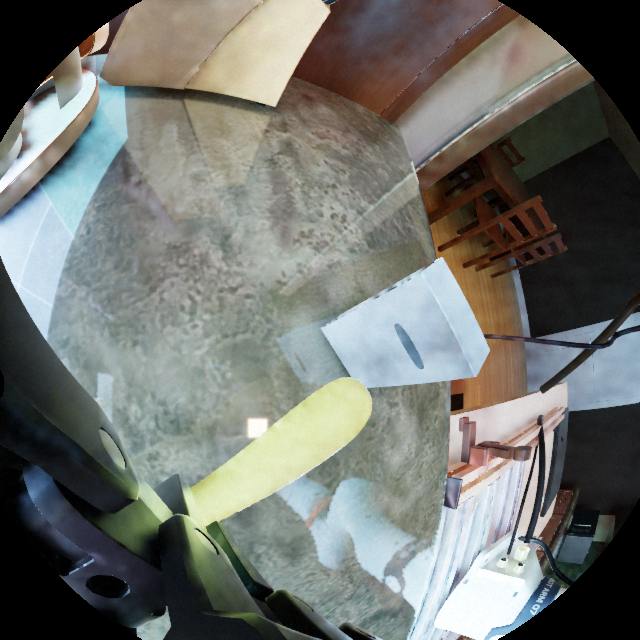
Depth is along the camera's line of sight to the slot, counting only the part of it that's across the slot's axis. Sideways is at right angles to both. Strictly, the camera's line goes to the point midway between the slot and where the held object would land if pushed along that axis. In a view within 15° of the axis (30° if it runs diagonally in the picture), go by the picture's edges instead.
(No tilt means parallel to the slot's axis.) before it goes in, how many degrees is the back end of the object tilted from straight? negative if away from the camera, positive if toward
+3°
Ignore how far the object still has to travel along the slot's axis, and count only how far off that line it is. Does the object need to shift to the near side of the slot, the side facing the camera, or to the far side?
near
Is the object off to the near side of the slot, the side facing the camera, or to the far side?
far
